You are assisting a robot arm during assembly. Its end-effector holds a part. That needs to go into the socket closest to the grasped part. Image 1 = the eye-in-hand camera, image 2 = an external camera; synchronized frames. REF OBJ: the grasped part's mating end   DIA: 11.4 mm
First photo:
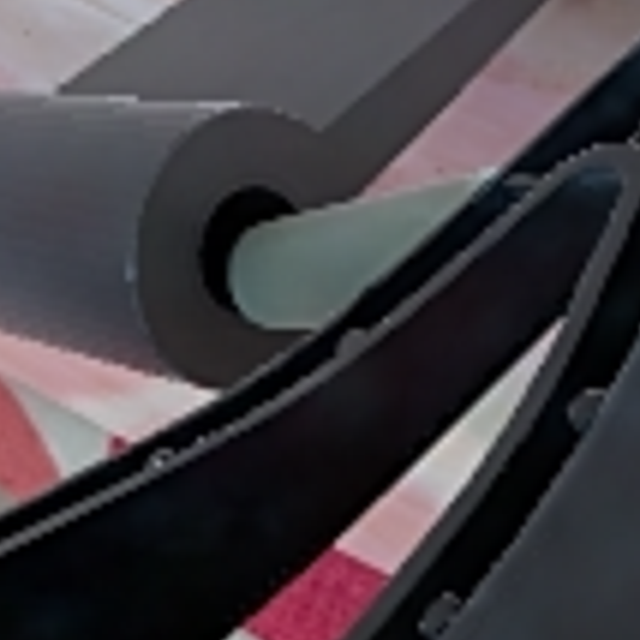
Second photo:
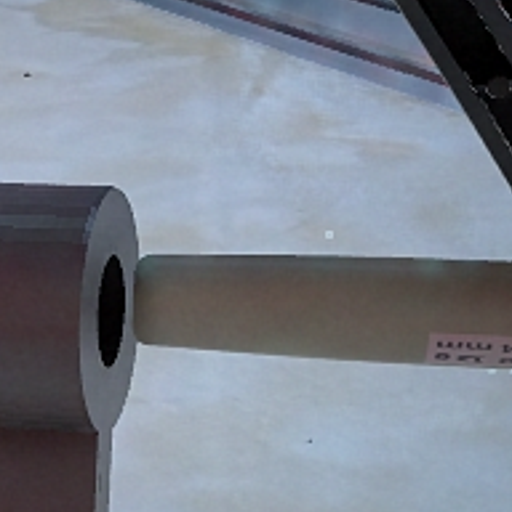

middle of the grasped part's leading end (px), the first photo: (267, 276)
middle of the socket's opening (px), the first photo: (252, 251)
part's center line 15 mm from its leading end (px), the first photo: (363, 263)
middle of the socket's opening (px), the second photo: (111, 311)
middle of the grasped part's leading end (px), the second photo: (133, 299)
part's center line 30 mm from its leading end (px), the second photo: (420, 311)
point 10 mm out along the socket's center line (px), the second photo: (203, 315)
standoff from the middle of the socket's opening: 2.7 mm
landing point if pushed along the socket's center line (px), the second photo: (108, 298)
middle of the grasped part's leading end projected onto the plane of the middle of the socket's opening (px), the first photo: (248, 273)

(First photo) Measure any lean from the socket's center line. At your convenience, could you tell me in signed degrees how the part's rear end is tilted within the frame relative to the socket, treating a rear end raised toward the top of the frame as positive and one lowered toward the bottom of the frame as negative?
+9.2°

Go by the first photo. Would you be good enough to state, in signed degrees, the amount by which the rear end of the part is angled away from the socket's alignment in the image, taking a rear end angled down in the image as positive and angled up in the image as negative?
-9.2°

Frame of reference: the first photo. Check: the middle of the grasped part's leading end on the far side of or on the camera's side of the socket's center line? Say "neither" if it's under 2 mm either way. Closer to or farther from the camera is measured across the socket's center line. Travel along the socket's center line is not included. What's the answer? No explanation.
neither

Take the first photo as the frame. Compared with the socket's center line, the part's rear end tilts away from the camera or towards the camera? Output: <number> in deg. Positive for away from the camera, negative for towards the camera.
-8.9

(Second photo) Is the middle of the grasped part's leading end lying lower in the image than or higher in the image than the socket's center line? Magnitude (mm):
higher, 1.4 mm

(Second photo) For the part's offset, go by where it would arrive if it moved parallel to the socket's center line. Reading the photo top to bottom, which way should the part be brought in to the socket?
Toward the bottom

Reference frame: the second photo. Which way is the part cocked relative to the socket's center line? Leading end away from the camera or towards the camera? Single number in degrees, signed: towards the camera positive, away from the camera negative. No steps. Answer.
12.8

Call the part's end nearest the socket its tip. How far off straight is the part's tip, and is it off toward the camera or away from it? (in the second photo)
12.8°, toward the camera
